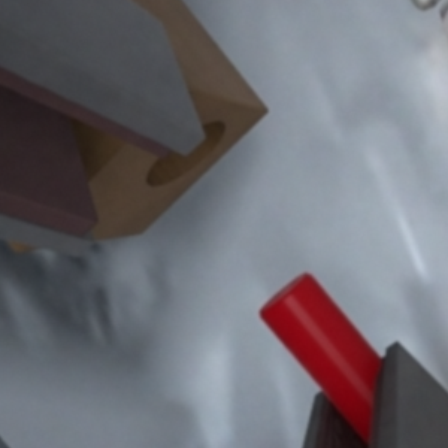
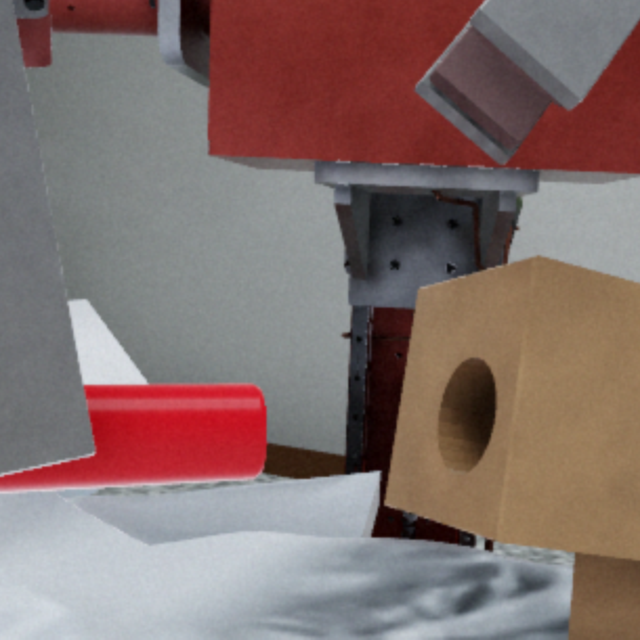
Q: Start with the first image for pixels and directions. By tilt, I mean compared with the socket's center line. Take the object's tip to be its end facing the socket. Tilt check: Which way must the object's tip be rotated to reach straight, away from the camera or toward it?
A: The tip must be rotated 11° away from the camera.
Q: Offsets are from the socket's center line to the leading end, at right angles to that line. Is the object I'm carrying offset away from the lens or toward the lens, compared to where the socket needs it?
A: It's offset away from the lens.
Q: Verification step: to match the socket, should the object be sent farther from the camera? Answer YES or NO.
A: NO
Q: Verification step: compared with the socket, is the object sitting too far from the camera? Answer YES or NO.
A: YES
